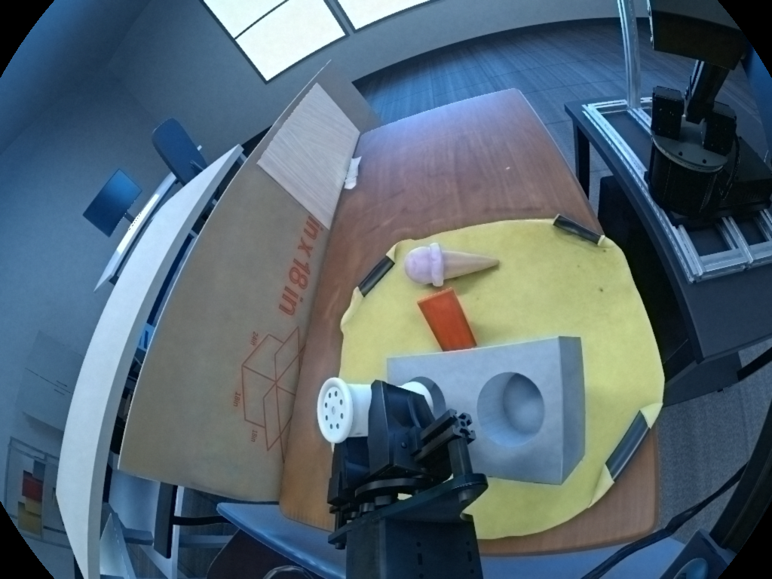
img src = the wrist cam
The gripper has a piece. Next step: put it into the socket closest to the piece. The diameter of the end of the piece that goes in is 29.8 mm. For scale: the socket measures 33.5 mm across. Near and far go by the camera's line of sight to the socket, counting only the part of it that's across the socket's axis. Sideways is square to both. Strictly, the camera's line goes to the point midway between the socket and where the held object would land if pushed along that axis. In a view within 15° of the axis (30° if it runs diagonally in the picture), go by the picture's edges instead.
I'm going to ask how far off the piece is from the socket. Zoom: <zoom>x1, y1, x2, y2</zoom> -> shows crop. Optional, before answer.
<zoom>280, 310, 480, 510</zoom>
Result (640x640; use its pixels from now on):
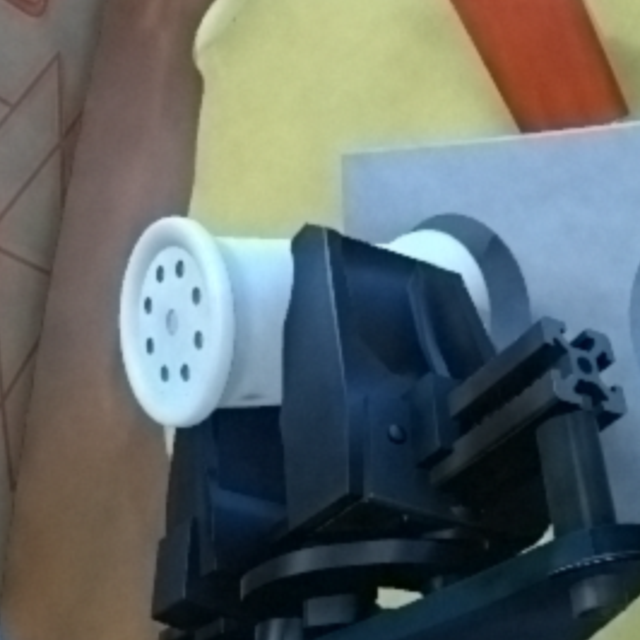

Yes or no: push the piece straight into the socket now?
No. Tilt the piece's back end 5.1 degrees down in the image, pivoting on its leading end. Move the piece 4 mm towards the camera. Then push it straight in.
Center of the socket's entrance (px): (452, 311)
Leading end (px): (427, 316)
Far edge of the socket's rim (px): (386, 322)
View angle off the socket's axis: 44.0 degrees
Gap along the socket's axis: 2 mm
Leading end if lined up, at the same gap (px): (443, 313)
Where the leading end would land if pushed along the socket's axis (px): (437, 315)
